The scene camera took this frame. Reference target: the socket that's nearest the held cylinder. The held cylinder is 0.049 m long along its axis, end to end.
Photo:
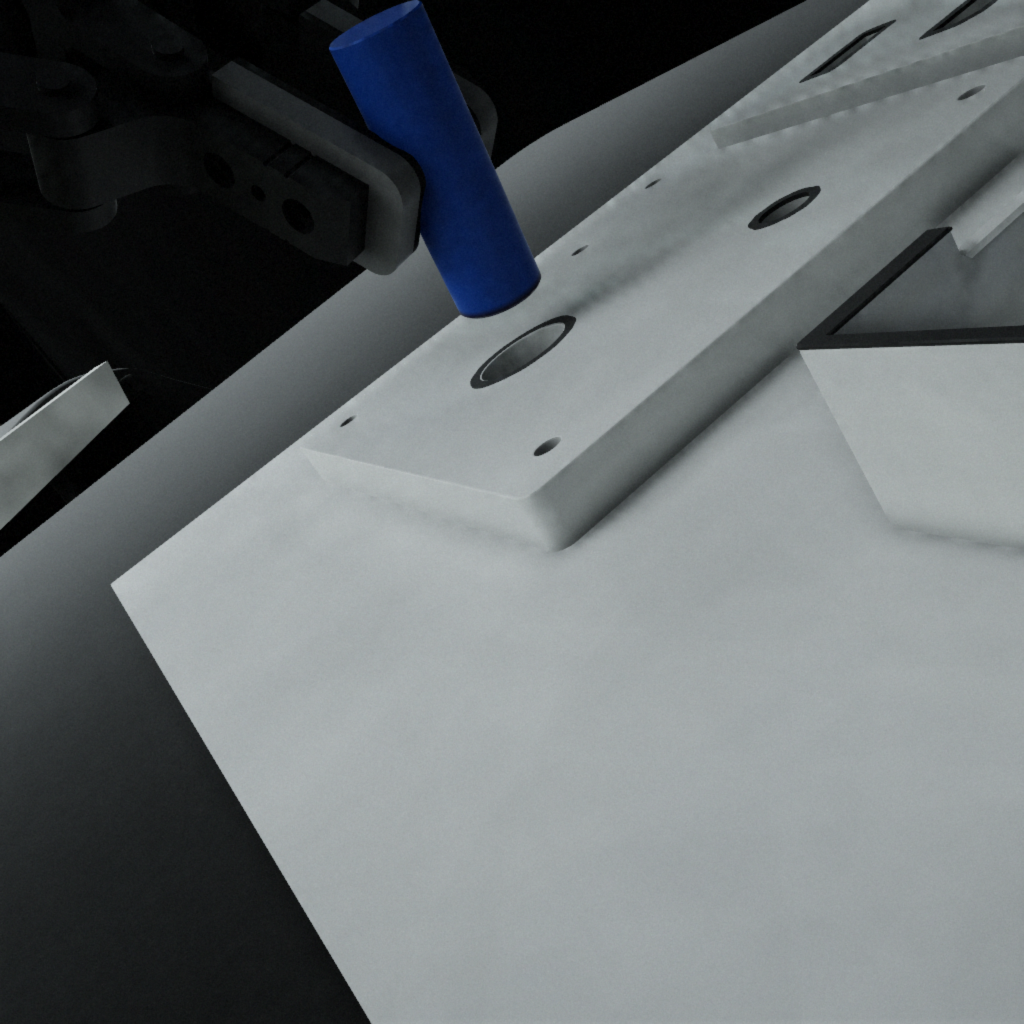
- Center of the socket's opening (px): [521, 351]
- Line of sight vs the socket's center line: 76 deg
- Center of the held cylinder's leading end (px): [500, 294]
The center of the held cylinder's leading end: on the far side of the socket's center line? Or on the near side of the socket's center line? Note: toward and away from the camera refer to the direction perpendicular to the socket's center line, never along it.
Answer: Far side
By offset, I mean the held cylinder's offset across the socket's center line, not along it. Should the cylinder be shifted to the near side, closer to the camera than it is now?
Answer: Yes
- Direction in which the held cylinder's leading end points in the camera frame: [0.39, 0.75, 0.54]
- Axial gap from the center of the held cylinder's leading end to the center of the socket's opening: 9.0 mm
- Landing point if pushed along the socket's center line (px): [527, 336]
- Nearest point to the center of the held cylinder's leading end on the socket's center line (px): [494, 308]
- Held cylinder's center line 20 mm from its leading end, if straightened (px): [438, 196]
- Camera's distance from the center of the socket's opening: 19.5 cm
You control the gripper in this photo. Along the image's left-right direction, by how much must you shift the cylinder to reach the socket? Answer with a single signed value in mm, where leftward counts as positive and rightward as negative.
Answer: +2.2 mm
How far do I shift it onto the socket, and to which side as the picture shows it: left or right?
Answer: 2.2 mm to the left
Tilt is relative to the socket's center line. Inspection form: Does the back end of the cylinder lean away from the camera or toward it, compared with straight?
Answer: The back end leans 12° toward the camera.
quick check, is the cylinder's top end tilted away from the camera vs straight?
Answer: no
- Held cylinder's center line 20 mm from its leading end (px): [453, 193]
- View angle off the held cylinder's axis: 68 deg
